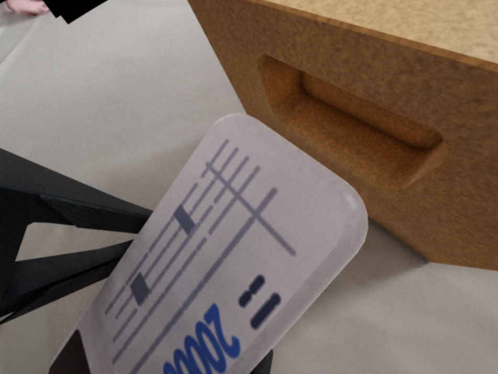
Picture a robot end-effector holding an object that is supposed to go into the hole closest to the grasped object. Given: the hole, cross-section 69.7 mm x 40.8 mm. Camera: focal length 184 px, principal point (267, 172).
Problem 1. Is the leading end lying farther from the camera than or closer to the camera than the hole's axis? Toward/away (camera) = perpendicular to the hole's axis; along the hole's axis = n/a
farther
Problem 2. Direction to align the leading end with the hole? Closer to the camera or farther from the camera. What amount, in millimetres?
3.1 mm closer
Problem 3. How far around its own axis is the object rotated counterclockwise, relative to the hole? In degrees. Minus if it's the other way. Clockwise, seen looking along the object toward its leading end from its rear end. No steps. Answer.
0
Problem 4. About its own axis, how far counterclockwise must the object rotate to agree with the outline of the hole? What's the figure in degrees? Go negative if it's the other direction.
0
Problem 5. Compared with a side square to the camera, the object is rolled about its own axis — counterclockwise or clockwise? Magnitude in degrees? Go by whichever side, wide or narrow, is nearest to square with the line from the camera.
20° counterclockwise
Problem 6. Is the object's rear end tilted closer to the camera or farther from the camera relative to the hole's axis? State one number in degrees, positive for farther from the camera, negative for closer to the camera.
14
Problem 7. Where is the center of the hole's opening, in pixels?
(326, 125)
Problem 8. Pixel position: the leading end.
(303, 154)
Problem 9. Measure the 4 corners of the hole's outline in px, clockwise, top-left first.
(250, 47), (468, 145), (394, 194), (273, 117)
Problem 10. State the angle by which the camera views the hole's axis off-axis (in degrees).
61
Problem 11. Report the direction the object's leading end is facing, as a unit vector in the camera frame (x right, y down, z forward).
[0.60, -0.79, -0.12]
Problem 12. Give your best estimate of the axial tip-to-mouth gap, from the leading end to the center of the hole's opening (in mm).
14.0
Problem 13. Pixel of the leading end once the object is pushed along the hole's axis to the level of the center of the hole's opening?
(325, 129)
